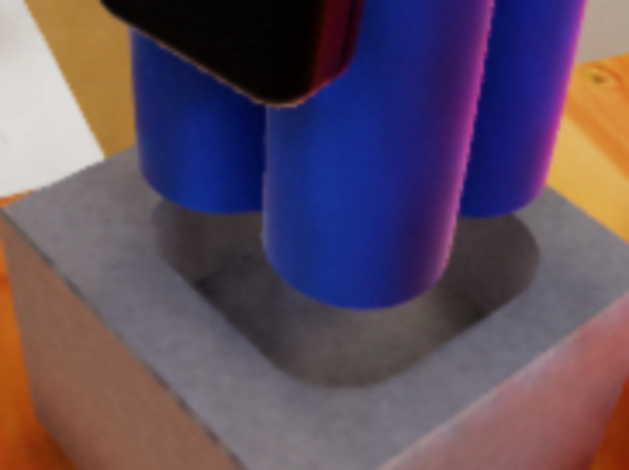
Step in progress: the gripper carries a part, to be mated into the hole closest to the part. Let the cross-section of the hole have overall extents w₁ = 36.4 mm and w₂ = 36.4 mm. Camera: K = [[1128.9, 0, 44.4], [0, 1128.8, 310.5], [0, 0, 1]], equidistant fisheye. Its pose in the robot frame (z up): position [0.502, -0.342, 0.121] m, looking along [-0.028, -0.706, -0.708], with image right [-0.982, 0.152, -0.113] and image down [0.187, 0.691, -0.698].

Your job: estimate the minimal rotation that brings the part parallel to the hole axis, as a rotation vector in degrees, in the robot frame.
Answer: [1, 0, 0]
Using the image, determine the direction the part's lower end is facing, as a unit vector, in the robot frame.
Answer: [0.01, -0.02, -1.00]
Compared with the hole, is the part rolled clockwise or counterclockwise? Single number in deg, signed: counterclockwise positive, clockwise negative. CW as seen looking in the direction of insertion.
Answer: 7
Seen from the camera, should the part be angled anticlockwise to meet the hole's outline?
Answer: No
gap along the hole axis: 11 mm
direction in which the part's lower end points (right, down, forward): [0.10, 0.68, 0.72]
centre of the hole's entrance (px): (345, 236)
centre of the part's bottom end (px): (345, 158)
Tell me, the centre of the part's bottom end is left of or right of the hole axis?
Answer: left
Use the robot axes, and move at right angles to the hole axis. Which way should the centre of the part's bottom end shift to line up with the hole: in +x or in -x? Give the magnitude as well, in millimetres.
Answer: -x, 1 mm
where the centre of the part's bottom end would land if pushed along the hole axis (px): (338, 238)
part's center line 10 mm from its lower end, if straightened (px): (350, 77)
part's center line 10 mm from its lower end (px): (352, 79)
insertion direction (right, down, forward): [0.11, 0.70, 0.71]
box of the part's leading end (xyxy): [101, 26, 577, 343]
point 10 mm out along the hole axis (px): (351, 164)
